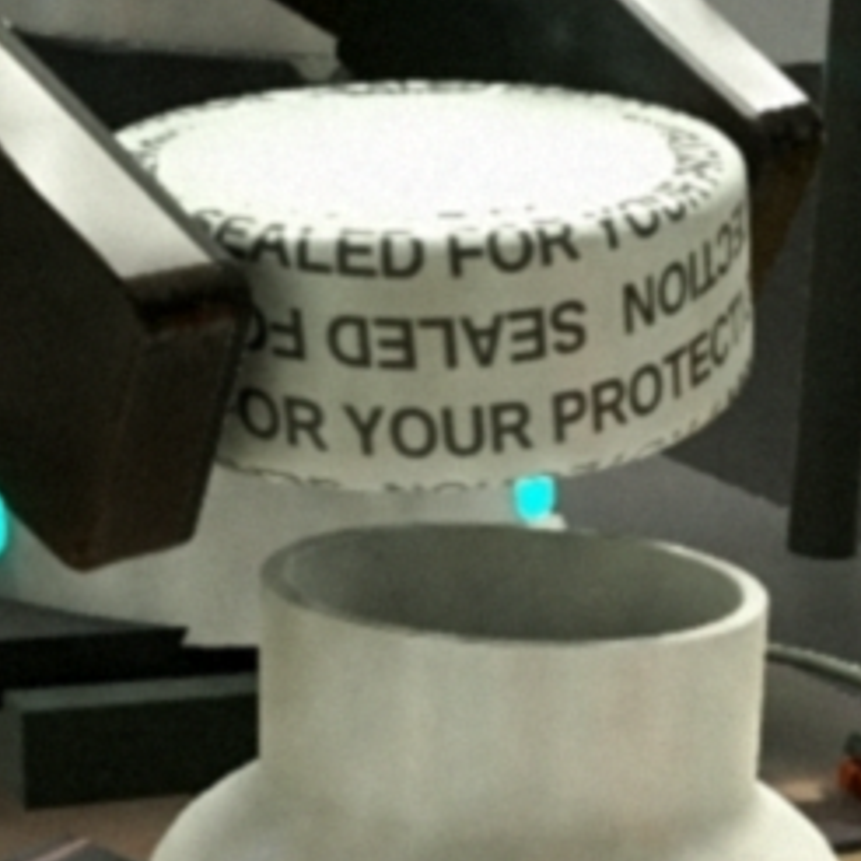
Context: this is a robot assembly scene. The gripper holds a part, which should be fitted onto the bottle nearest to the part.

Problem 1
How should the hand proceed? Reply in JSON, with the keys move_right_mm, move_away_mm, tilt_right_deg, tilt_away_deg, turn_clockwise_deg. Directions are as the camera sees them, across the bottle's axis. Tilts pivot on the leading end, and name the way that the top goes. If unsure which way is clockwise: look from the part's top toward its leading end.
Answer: {"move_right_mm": 5.2, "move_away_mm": -3.7, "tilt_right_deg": 6, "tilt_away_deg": 8, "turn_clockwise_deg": 0}
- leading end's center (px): [440, 391]
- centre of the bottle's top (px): [518, 577]
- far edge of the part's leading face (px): [442, 301]
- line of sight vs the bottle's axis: 75°
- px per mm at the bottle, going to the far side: 3.9
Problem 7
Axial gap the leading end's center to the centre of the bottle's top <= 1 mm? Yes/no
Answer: no
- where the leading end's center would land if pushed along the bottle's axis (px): [436, 559]
